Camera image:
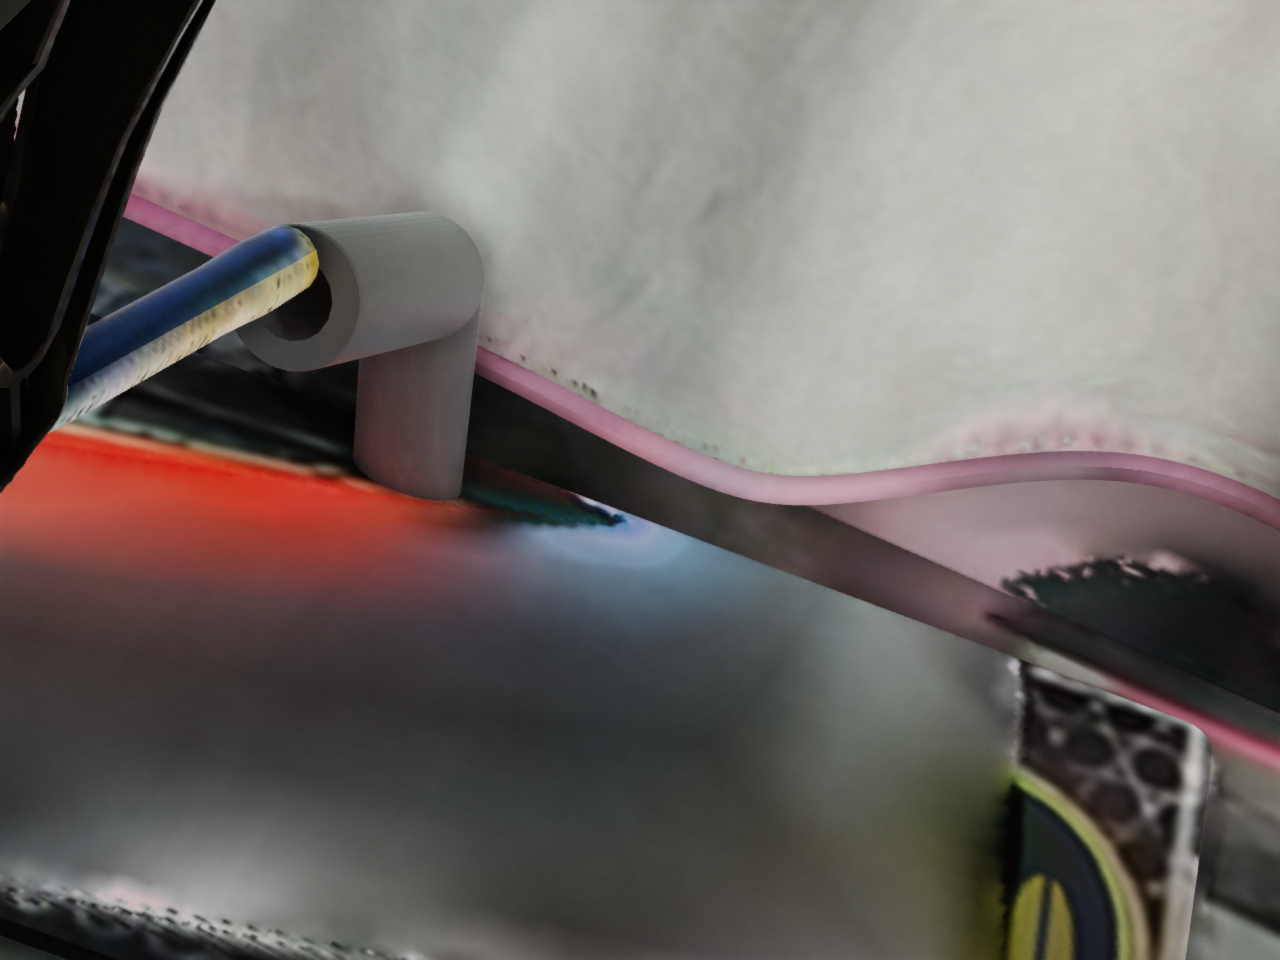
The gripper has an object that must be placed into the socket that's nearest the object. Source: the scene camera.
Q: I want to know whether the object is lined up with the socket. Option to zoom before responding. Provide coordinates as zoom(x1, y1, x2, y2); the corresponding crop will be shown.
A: zoom(110, 70, 430, 390)
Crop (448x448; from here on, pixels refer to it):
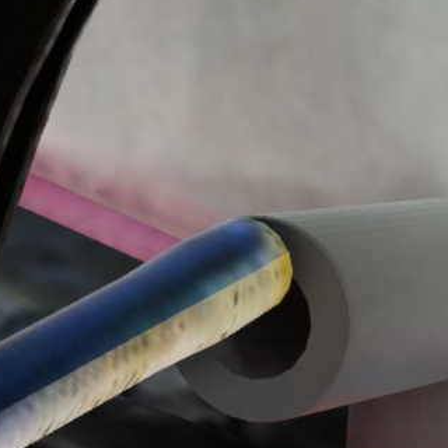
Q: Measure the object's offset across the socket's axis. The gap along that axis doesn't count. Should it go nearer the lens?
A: No
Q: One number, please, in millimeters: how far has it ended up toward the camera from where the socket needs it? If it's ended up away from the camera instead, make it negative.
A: +0.9 mm
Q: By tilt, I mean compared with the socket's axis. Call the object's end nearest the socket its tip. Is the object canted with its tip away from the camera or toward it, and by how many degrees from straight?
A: Tip toward the camera, 3°
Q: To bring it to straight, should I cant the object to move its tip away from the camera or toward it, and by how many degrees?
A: Tip away from the camera, 3°
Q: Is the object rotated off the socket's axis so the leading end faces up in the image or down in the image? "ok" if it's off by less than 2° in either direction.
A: up
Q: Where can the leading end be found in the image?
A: x=247, y=265
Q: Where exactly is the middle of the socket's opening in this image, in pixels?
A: x=255, y=320
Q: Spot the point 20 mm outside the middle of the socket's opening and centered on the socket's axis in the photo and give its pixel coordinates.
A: x=141, y=339
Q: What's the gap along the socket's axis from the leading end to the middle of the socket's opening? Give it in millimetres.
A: 1.7 mm
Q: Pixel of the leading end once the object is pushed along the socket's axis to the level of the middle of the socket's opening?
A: x=256, y=264
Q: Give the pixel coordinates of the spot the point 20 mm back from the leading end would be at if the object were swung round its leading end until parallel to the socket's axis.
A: x=131, y=280
